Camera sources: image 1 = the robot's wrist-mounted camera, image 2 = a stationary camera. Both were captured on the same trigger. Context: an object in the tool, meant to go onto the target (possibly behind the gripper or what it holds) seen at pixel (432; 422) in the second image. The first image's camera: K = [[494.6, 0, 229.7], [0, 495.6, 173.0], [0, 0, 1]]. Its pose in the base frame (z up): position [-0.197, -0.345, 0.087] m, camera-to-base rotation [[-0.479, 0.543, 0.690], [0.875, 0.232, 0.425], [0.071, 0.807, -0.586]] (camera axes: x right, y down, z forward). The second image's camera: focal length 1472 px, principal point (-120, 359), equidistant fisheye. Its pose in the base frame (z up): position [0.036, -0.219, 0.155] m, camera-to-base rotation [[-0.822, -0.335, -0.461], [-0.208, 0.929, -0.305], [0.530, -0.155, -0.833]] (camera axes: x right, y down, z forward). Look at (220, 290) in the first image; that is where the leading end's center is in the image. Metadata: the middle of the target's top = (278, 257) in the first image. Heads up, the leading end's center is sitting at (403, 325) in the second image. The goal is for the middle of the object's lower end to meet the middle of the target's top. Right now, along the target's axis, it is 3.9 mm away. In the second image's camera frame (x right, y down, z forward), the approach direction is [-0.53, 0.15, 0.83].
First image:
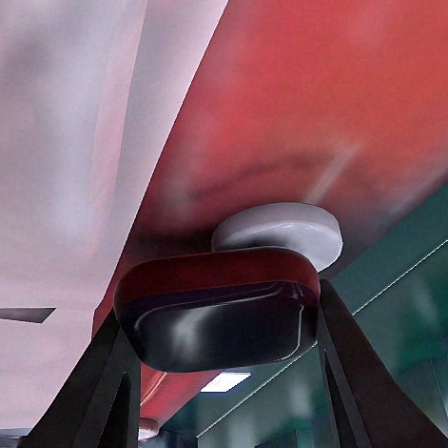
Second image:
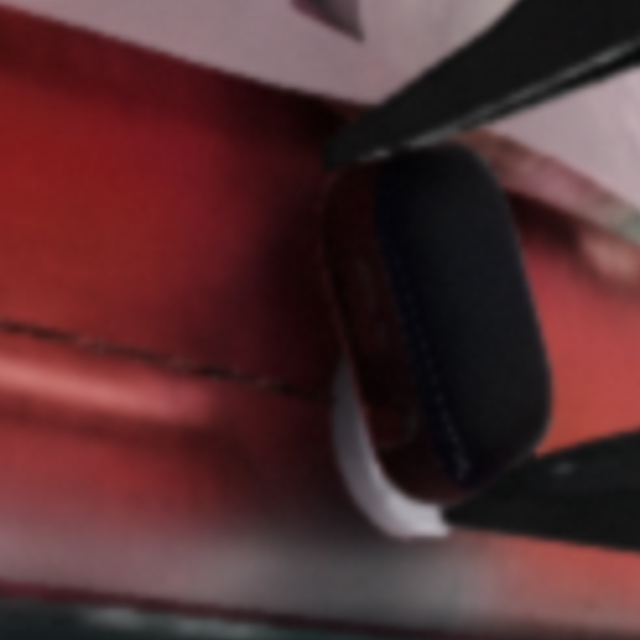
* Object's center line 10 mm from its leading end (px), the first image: (222, 331)
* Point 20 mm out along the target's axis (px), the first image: (290, 346)
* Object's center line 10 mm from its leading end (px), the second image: (469, 310)
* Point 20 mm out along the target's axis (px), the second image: (555, 401)
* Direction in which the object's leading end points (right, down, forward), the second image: [-0.63, 0.18, 0.76]
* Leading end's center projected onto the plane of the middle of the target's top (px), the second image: (379, 330)
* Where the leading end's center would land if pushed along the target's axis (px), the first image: (219, 275)
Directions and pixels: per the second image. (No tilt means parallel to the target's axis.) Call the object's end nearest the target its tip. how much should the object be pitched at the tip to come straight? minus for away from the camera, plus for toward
-7°
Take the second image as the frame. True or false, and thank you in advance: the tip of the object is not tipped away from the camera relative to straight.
True
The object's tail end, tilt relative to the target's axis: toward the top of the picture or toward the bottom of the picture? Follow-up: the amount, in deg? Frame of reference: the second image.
Up, 1°
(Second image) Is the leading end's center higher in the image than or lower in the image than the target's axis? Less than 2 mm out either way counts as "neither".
Higher
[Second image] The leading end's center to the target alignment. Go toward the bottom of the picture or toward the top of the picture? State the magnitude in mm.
Down, 13.2 mm
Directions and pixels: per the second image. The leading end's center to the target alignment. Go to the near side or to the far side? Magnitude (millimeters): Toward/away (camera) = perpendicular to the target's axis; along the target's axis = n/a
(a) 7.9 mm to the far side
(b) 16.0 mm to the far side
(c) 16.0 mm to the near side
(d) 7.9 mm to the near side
a
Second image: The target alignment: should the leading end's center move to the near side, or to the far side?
Far side
